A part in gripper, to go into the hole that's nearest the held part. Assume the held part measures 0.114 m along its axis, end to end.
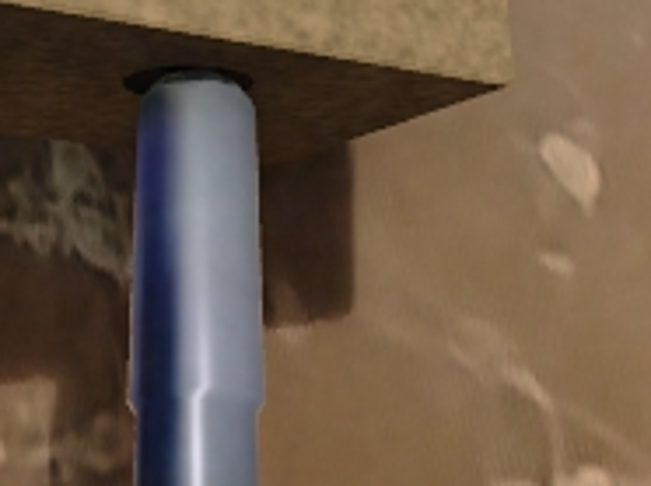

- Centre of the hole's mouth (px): (188, 83)
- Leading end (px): (196, 91)
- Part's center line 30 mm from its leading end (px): (196, 359)
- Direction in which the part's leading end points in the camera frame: [0.00, -0.85, 0.52]
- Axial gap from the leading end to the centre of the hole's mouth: 1.7 mm
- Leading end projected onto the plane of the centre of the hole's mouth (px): (196, 76)
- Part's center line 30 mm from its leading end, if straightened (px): (201, 371)

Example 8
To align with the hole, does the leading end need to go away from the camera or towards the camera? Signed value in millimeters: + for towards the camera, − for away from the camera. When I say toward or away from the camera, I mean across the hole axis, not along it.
-2.9

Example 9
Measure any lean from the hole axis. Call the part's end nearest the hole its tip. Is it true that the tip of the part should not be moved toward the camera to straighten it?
No
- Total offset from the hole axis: 3.0 mm
